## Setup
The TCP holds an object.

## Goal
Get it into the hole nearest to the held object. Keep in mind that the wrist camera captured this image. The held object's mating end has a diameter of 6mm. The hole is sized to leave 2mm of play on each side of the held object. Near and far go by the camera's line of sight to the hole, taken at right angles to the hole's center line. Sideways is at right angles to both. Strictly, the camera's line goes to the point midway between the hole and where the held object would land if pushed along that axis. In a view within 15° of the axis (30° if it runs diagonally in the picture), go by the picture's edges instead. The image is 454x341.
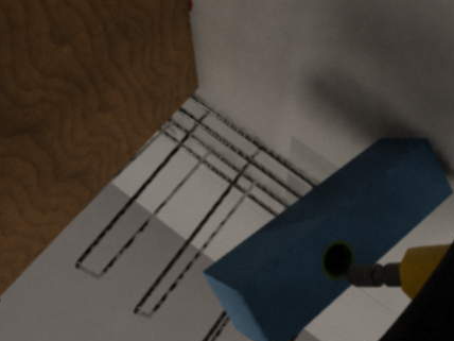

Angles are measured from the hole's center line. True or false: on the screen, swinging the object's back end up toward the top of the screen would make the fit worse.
True
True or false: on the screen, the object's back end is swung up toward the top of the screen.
True
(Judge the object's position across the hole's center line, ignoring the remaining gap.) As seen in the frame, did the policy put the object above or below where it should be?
Below
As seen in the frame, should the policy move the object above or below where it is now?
Above
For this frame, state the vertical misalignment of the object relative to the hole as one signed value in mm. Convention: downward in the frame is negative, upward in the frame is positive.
-3 mm
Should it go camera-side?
No.
